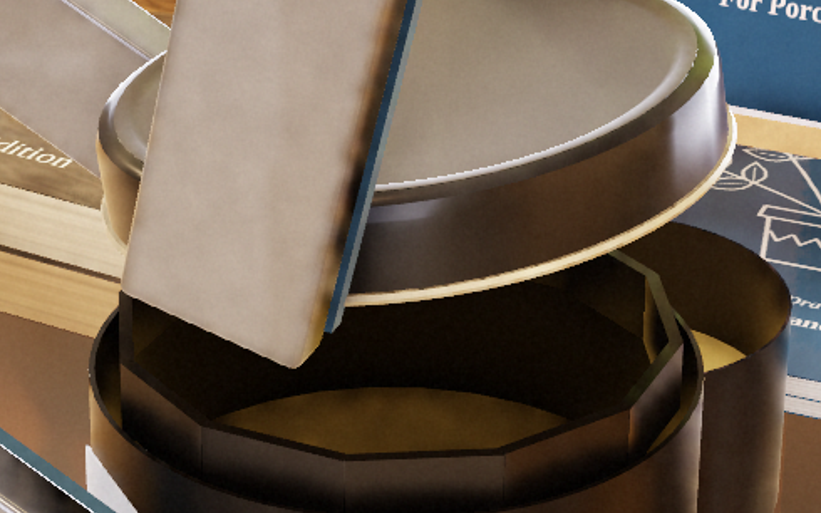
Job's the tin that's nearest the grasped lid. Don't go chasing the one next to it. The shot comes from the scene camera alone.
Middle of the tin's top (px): (395, 314)
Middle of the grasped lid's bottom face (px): (417, 165)
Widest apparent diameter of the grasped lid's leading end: 641 px
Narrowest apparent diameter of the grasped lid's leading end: 246 px
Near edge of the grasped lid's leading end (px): (414, 302)
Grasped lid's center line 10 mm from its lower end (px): (405, 77)
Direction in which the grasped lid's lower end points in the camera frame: [0.13, 0.92, 0.36]
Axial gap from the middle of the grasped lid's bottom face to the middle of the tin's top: 12 mm
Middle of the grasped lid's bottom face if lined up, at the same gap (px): (397, 211)
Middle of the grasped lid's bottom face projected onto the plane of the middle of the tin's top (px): (416, 266)

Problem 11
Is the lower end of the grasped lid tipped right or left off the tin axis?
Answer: Right

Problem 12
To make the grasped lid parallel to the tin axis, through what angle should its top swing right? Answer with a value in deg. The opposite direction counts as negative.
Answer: 9

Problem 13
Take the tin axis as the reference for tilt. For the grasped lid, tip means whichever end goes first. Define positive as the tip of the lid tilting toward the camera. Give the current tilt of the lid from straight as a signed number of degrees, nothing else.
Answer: 3

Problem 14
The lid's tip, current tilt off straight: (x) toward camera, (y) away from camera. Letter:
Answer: x

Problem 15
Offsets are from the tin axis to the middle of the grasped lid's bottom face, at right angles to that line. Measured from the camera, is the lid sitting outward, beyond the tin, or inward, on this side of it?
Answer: Outward

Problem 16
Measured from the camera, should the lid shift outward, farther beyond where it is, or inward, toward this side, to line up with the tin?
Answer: Inward
